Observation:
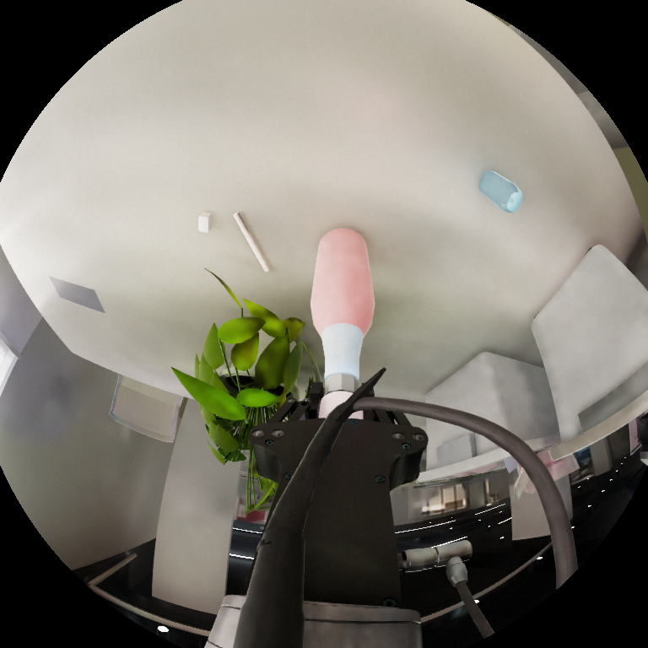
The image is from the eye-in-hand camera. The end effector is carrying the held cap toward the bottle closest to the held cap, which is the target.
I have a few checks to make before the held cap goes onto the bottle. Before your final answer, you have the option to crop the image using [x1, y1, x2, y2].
[290, 360, 390, 460]
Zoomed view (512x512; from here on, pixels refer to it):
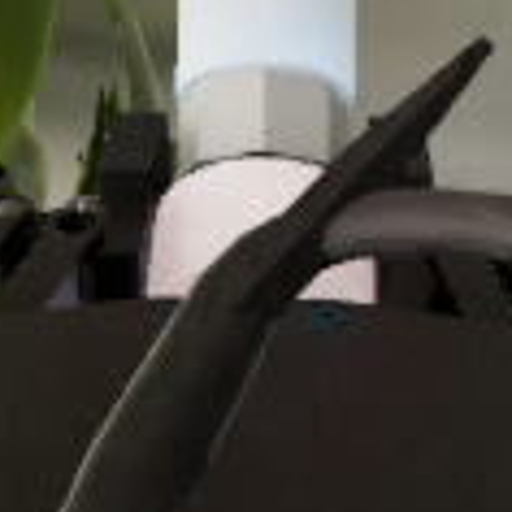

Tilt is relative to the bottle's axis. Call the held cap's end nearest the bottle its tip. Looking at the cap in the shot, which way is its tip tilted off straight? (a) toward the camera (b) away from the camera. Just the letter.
b

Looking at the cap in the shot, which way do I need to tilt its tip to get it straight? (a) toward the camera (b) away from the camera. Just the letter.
a

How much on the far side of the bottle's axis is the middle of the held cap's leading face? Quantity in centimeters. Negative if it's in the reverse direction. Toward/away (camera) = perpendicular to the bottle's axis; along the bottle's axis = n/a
-0.2
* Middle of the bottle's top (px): [263, 187]
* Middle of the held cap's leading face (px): [264, 227]
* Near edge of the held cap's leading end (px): [266, 158]
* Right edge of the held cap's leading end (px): [373, 229]
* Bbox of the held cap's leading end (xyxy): [155, 158, 373, 288]
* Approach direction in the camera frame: [0.06, -0.76, 0.65]
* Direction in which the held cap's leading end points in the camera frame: [0.08, -0.56, 0.82]
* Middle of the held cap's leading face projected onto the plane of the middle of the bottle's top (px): [265, 181]
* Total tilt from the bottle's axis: 15°
